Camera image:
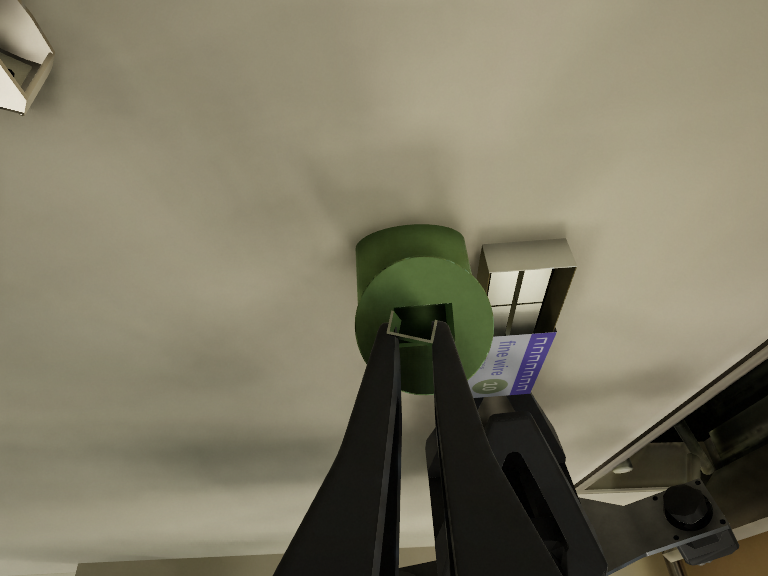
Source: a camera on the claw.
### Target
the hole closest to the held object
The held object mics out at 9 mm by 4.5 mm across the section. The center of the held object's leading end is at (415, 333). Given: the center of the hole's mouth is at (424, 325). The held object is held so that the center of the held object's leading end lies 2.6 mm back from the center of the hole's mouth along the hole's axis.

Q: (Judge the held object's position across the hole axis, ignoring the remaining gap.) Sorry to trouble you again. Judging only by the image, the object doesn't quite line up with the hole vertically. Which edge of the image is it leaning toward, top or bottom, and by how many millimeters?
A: Bottom, 1.9 mm
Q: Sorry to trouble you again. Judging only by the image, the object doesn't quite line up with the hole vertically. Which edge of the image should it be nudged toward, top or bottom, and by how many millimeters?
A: Top, 1.9 mm
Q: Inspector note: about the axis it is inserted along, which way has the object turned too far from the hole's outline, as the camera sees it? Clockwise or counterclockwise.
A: clockwise
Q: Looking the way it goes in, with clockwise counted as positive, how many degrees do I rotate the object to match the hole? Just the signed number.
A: -17
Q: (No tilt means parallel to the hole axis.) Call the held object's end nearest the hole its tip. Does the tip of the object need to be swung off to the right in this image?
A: No.
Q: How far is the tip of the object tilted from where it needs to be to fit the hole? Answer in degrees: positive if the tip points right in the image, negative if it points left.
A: +5°
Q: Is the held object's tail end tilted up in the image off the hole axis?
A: yes
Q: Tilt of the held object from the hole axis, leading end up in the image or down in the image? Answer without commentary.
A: down
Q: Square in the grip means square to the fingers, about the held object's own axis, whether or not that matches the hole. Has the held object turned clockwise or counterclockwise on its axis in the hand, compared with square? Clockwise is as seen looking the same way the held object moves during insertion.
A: clockwise
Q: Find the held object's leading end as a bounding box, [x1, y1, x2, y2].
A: [395, 320, 436, 346]
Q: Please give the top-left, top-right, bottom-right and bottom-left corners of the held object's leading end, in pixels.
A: (399, 320), (436, 328), (432, 346), (395, 338)
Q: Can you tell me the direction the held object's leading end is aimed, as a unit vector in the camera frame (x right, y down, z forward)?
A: [0.09, 0.14, 0.99]
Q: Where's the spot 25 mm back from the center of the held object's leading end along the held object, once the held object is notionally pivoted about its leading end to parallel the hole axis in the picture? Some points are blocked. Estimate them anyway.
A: (423, 339)
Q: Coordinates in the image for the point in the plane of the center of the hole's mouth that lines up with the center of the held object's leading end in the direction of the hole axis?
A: (415, 332)
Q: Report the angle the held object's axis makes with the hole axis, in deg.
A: 7 degrees
